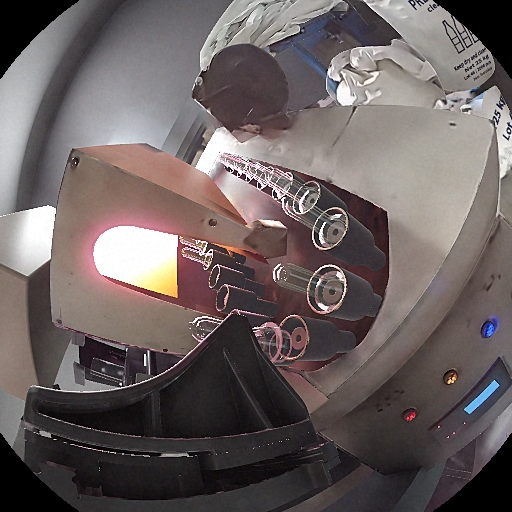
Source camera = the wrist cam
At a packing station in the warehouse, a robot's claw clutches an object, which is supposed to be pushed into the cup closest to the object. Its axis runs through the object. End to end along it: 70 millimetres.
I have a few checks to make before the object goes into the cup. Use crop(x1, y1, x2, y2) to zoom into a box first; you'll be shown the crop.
crop(130, 250, 370, 490)
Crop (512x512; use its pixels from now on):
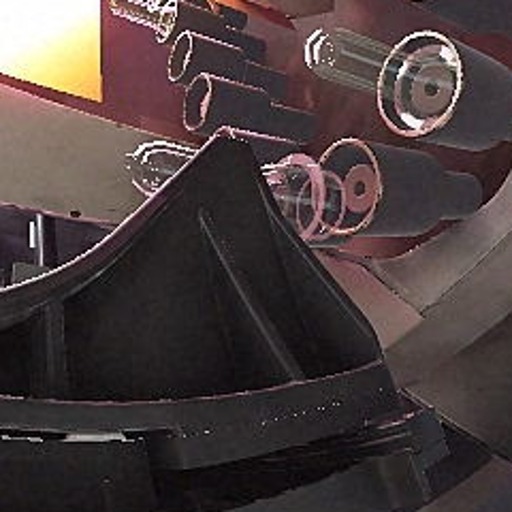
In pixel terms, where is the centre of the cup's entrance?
[343, 187]
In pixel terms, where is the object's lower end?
[319, 205]
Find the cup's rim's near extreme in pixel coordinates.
[375, 189]
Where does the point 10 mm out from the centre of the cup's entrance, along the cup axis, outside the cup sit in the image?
[323, 185]
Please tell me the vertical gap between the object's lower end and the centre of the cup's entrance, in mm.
18.7
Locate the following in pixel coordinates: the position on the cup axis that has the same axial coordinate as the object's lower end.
[305, 183]
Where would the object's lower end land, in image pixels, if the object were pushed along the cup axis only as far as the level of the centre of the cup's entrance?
[357, 207]
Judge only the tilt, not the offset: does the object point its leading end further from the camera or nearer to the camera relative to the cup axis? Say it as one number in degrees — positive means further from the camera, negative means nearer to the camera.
1.2
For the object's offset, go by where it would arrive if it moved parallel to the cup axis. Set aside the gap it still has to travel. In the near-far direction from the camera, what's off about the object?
It's too near the camera.
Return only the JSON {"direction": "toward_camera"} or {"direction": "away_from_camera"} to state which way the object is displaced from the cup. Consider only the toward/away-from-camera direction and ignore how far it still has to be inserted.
{"direction": "toward_camera"}
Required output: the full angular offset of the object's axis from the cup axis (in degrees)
4.2
